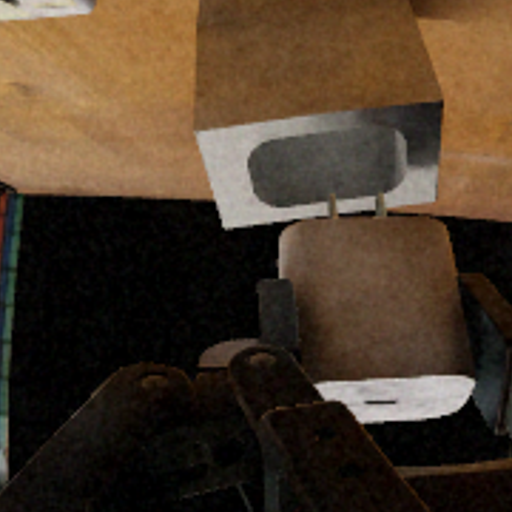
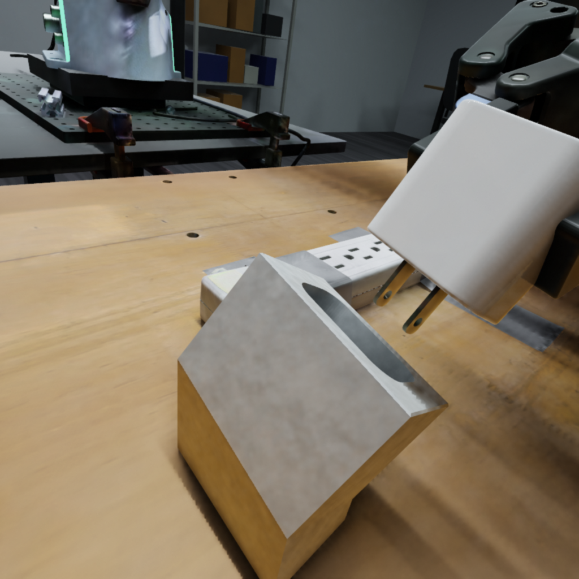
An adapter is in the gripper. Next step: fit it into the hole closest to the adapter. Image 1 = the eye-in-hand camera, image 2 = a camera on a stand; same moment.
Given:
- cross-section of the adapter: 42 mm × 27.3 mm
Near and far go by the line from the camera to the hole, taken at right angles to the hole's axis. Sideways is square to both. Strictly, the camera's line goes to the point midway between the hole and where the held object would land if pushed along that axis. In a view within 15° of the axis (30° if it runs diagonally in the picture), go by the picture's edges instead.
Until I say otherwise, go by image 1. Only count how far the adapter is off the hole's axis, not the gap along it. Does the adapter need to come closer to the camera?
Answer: Yes.
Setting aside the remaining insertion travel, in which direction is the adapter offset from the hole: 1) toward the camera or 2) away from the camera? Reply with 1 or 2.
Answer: 2
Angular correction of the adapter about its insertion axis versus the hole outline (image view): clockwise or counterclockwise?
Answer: counterclockwise
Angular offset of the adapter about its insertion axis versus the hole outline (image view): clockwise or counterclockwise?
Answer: clockwise
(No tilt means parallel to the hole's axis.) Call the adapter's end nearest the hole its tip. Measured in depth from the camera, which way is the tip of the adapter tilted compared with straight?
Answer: Toward the camera
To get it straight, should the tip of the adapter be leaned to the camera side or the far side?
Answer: Lean it 3° to the far side.
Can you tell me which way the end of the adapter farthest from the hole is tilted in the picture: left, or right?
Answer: Left
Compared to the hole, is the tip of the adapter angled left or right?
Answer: Right.
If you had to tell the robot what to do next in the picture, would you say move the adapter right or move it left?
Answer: I'd say move it left.
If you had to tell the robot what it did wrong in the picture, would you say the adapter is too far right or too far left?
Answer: I'd say it's too far right.
